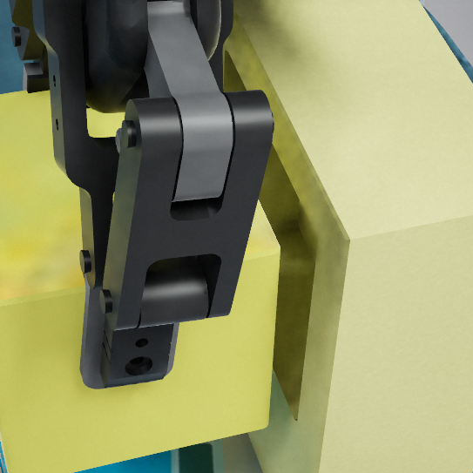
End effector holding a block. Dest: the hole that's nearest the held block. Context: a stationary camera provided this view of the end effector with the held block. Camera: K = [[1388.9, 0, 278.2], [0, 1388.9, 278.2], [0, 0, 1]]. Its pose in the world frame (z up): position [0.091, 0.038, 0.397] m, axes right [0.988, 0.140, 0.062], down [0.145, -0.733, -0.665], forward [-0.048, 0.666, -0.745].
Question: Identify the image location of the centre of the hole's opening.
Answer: (261, 237)
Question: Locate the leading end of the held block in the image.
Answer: (236, 244)
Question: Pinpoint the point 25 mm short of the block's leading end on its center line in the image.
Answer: (144, 263)
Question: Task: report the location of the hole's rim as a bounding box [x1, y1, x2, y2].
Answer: [218, 45, 318, 426]
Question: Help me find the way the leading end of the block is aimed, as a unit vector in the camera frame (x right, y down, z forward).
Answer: [0.95, -0.21, 0.23]
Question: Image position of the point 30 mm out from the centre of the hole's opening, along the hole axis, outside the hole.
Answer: (151, 259)
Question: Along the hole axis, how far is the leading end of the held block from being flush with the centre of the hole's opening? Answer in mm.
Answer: 7 mm
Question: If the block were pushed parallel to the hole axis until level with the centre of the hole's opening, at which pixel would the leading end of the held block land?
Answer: (261, 239)
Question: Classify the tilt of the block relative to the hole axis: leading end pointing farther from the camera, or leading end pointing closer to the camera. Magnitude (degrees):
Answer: 1 degree closer
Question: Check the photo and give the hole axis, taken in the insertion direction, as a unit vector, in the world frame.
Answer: [0.90, 0.44, 0.00]
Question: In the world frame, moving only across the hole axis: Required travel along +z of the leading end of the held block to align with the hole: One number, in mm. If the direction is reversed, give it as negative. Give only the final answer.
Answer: 0
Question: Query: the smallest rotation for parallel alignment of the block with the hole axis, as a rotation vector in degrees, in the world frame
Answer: [-1, 1, 0]
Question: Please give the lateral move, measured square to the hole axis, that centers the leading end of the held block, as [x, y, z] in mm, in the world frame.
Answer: [-0.1, 0.2, 0.4]
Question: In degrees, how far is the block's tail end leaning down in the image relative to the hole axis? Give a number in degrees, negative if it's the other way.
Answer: 1
